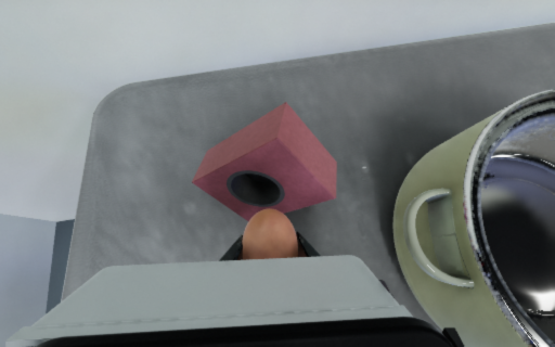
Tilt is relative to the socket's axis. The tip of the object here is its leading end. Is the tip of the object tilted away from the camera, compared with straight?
No
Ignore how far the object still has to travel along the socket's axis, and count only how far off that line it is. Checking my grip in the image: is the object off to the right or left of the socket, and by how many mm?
Right, 14.8 mm
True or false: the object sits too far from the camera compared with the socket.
False
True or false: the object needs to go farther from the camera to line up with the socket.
True
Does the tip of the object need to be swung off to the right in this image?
Yes.
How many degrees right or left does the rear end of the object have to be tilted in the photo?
14° left.
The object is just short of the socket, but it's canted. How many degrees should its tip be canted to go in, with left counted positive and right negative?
-14°
